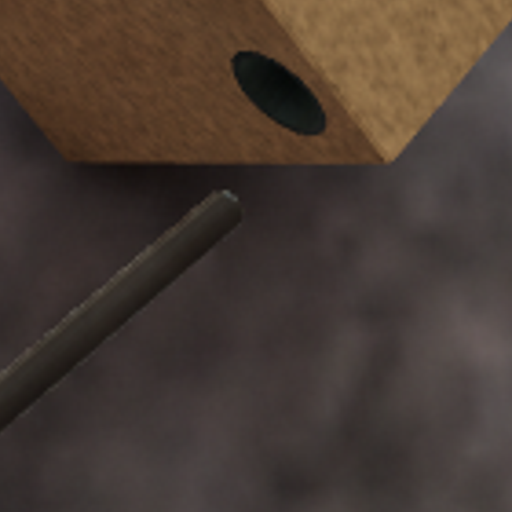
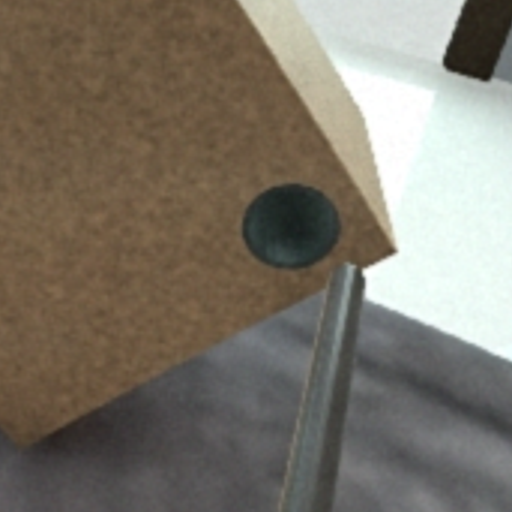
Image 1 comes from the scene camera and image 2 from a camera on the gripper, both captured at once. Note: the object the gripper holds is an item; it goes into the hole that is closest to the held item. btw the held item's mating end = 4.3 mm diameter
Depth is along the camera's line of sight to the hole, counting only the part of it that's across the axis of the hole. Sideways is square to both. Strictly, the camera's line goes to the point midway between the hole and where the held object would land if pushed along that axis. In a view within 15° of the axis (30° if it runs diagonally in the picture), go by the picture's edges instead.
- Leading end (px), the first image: (234, 202)
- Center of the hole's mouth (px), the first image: (278, 93)
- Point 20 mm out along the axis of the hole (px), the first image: (155, 235)
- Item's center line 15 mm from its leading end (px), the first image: (119, 300)
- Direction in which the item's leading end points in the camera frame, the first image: [0.69, -0.61, 0.39]
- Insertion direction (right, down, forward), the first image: [0.56, -0.68, 0.47]
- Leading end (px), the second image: (348, 276)
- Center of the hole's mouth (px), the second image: (291, 227)
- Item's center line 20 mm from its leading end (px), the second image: (327, 388)
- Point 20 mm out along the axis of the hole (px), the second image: (298, 321)
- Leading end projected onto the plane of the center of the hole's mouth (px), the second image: (338, 214)
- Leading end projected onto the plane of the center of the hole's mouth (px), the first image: (319, 103)
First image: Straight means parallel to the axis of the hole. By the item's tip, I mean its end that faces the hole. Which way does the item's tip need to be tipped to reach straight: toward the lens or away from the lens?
Away from the lens, by 6°.
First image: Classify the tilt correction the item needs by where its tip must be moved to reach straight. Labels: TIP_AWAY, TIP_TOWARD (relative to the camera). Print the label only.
TIP_AWAY
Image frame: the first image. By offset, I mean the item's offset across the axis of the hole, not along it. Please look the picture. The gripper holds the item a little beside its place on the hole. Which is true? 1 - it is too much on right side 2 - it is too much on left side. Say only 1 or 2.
1
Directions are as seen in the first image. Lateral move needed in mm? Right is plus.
-3.6 mm
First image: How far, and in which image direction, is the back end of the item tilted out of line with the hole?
8° to the left
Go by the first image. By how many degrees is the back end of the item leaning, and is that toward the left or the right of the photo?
8°, toward the left.
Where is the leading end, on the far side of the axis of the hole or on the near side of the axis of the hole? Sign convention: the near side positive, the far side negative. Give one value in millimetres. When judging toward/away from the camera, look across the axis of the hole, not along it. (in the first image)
4.5
